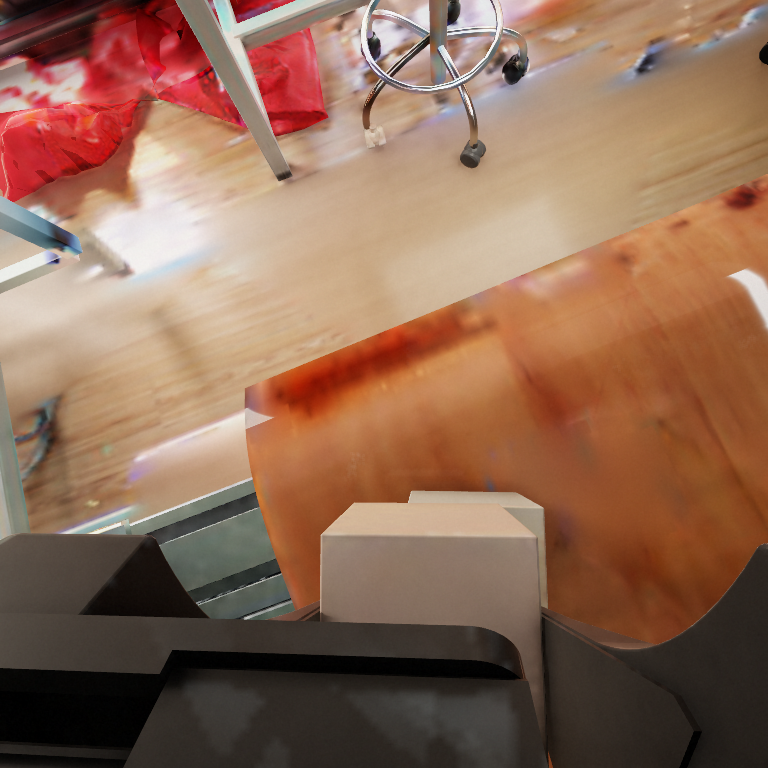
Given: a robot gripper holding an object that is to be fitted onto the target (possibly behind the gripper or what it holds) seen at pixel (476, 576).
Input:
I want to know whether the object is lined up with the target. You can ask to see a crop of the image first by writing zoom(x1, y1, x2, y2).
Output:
zoom(210, 320, 630, 740)
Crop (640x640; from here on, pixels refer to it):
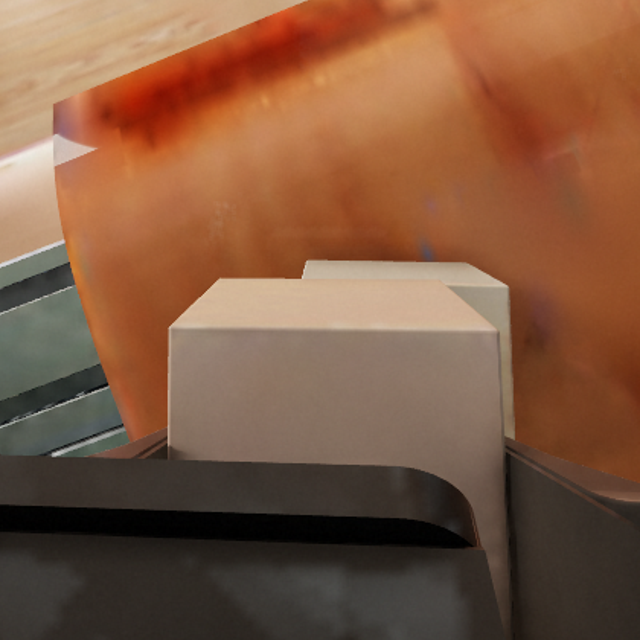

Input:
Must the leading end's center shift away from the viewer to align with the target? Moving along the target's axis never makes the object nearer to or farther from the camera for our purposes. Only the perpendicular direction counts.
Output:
Yes

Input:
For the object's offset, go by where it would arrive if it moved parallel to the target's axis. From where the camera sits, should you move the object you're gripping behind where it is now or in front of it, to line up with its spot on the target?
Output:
Behind

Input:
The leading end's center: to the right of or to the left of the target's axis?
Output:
Left

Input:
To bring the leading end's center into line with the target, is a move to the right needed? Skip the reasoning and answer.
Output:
Yes

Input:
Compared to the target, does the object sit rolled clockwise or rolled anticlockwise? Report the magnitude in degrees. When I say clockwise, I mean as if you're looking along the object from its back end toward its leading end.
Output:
1° anticlockwise
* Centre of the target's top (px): (405, 391)
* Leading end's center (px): (330, 393)
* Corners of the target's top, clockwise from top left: (299, 280), (510, 284), (519, 510), (299, 499)
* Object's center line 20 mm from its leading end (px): (331, 421)
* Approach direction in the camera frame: [0.09, 0.13, 0.99]
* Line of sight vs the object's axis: 17°
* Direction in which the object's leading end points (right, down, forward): [0.08, 0.12, 0.99]
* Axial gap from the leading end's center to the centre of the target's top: 15.4 mm
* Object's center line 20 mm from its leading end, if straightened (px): (330, 420)
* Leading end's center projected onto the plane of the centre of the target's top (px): (329, 377)
